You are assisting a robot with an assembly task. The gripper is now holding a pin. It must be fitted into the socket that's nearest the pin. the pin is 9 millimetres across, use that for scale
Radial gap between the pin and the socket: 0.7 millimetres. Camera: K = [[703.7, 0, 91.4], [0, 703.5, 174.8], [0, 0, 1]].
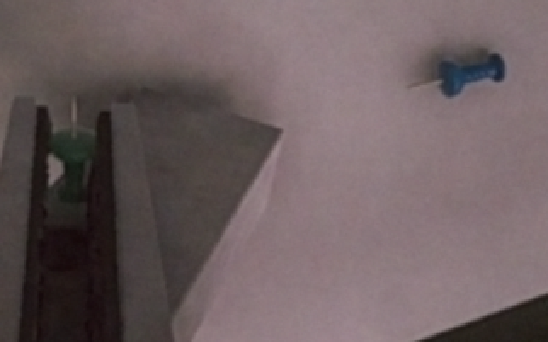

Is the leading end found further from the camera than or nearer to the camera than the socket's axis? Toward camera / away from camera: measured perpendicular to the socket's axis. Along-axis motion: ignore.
Further

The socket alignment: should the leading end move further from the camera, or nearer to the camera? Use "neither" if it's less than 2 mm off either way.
Nearer

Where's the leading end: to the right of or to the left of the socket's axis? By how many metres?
Right, 0.002 m

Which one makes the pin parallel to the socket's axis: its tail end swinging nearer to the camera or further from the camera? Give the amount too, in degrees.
Nearer, 1.1°

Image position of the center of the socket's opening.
(62, 246)

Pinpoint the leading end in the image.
(73, 193)

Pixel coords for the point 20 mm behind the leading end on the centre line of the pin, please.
(73, 104)

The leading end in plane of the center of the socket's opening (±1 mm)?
No

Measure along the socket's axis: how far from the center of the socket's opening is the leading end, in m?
0.005 m

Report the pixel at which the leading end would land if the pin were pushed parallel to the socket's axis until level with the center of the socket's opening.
(73, 211)

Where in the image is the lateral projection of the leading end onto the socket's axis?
(61, 228)

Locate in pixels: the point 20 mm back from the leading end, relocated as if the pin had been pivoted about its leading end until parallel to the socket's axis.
(73, 105)
